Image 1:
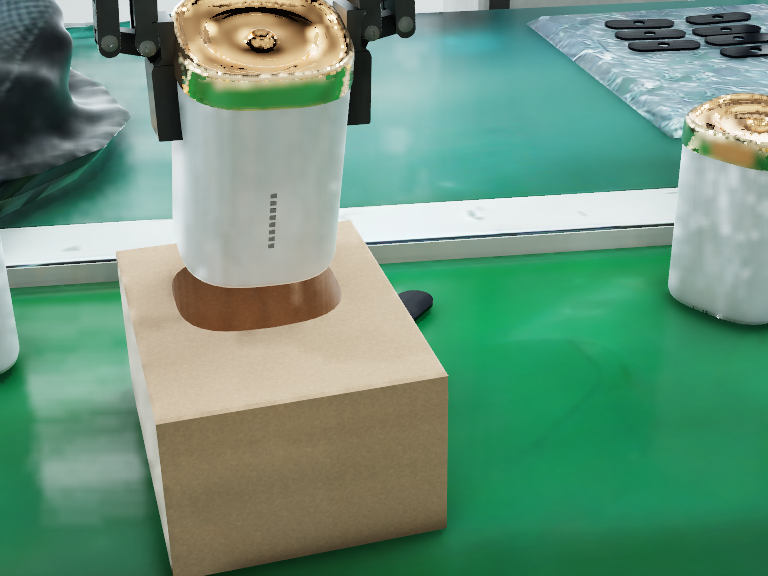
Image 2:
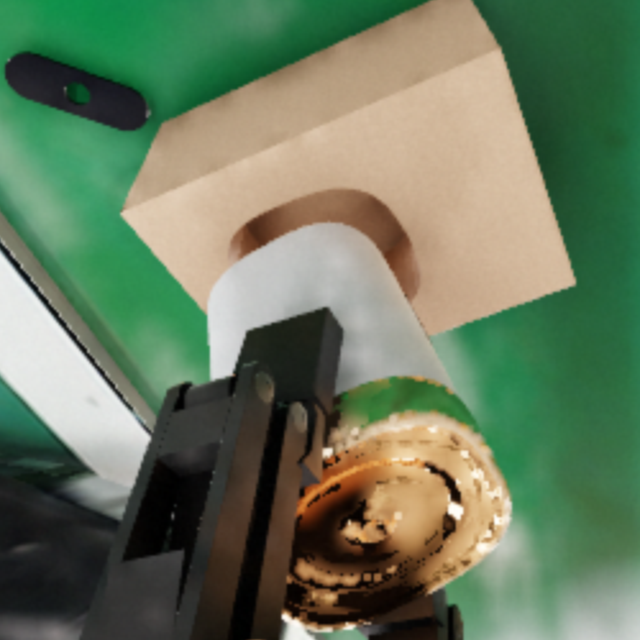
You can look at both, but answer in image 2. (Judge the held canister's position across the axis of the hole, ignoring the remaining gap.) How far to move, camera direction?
1.3 mm toward the camera.

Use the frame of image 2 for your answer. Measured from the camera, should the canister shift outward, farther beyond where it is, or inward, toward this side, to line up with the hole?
Inward

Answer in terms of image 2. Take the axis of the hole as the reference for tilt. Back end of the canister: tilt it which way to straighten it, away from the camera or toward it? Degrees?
Away from the camera, 8.8°

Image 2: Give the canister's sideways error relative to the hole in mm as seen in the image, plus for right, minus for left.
-4.7 mm

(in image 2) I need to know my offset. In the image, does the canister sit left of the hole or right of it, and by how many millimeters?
Left of it, 4.7 mm

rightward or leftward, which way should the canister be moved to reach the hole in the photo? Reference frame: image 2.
rightward

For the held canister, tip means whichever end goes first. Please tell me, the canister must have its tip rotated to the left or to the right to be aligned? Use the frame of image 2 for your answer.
To the right.

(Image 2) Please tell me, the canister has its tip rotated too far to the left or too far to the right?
Too far to the left.
